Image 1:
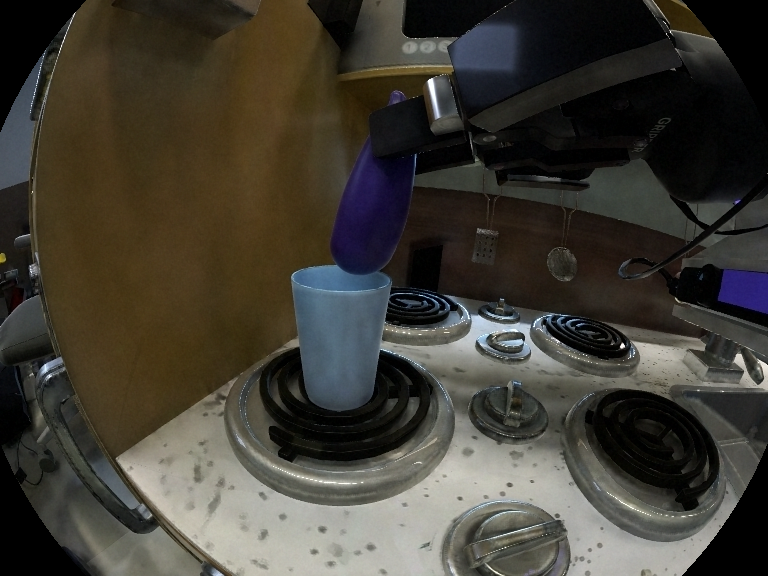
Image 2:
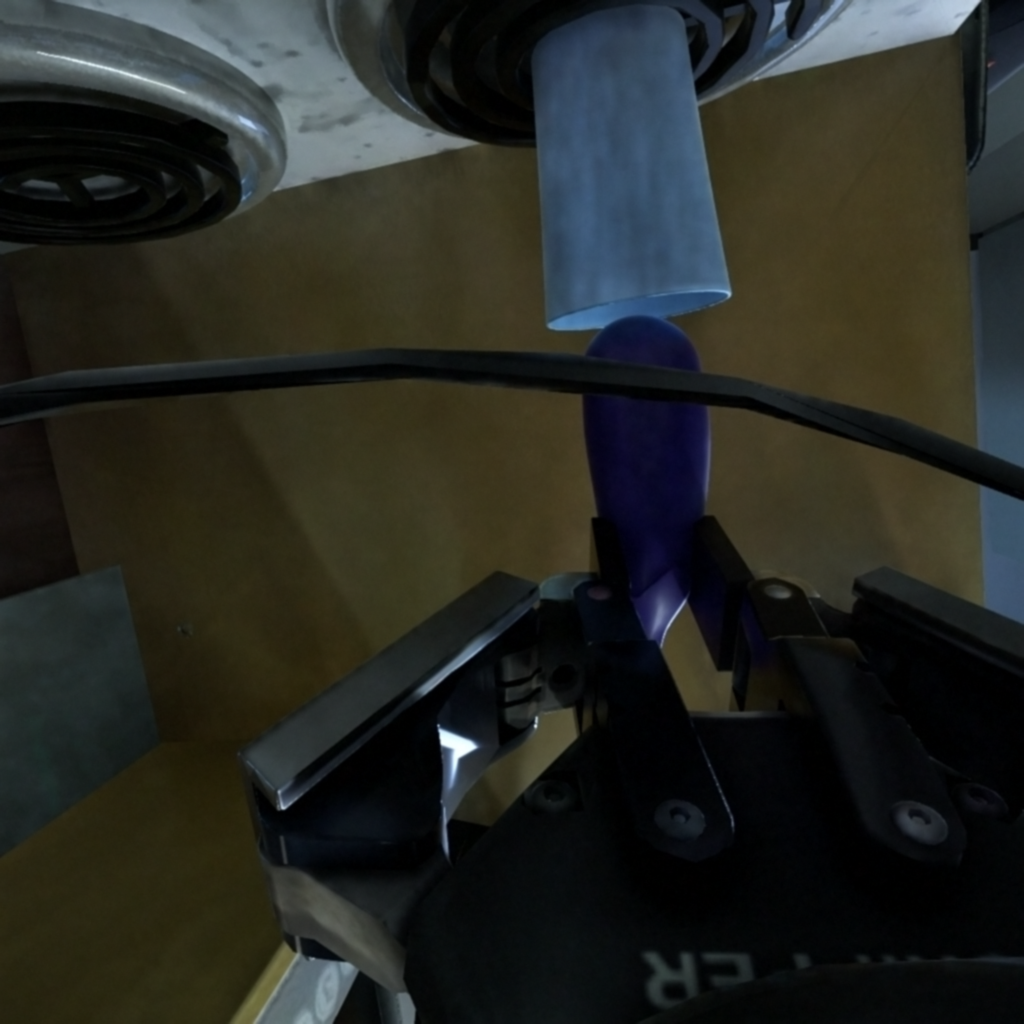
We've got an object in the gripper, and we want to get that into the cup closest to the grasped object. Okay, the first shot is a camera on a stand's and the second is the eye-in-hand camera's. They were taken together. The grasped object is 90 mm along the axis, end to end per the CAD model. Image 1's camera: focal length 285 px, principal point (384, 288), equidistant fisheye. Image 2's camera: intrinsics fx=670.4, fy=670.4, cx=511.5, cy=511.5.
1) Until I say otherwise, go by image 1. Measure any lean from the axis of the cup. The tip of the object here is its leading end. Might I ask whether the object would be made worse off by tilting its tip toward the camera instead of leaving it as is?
No

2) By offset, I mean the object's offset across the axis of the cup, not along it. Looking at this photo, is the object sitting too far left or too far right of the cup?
It's sitting too far right.

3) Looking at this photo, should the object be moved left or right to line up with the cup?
It should be moved left.

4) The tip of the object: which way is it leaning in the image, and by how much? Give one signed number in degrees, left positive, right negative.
11°

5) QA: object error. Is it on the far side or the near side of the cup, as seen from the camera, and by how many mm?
Near side, 1.8 mm

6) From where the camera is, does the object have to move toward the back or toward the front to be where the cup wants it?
back

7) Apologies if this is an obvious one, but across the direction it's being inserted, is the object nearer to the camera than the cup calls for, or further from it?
nearer
